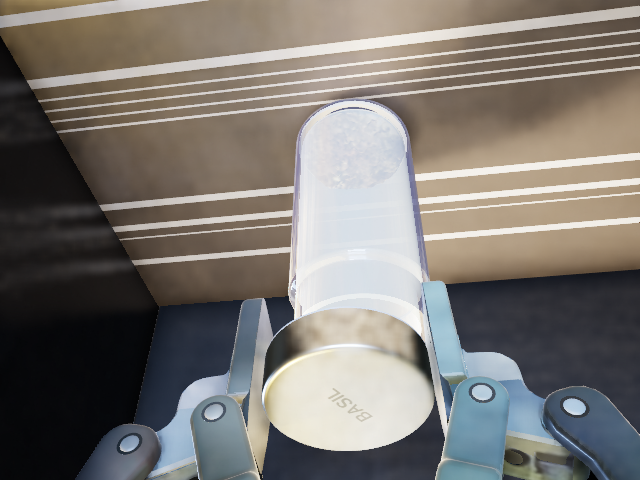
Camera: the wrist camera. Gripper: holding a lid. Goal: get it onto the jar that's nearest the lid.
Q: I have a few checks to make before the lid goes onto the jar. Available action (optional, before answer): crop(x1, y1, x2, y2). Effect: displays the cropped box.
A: crop(230, 160, 540, 470)
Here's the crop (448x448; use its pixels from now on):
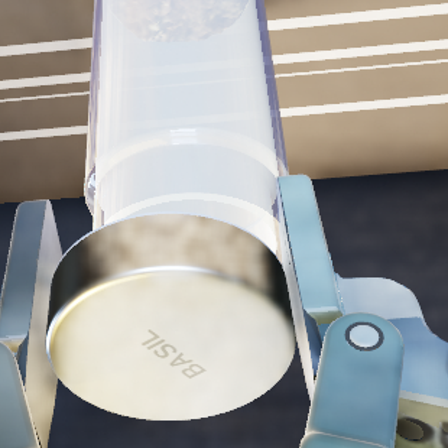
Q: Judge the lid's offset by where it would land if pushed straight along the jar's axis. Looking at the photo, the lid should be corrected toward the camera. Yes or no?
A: No
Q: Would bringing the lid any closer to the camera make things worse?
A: Yes
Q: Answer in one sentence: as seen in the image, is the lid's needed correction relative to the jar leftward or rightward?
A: Its needed correction is rightward.
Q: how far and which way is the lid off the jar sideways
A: 4.4 mm left
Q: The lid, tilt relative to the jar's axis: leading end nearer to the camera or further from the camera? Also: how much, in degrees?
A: Further, 9.4 degrees
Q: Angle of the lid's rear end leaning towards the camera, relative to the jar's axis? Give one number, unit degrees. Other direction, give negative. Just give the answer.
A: 9.4
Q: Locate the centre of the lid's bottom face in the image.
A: (168, 293)
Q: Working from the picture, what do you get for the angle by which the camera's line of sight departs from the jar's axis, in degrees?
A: 54.2 degrees
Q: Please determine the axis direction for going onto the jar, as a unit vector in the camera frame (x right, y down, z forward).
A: [0.01, -0.75, 0.66]
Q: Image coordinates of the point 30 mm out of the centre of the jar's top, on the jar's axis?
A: (193, 331)
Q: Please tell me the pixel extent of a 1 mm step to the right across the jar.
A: 4.7
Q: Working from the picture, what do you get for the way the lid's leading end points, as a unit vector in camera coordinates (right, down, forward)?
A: [0.01, -0.63, 0.78]
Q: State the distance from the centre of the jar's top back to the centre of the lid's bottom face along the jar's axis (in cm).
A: 2.43 cm
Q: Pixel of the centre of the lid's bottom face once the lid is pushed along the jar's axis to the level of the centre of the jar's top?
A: (165, 190)
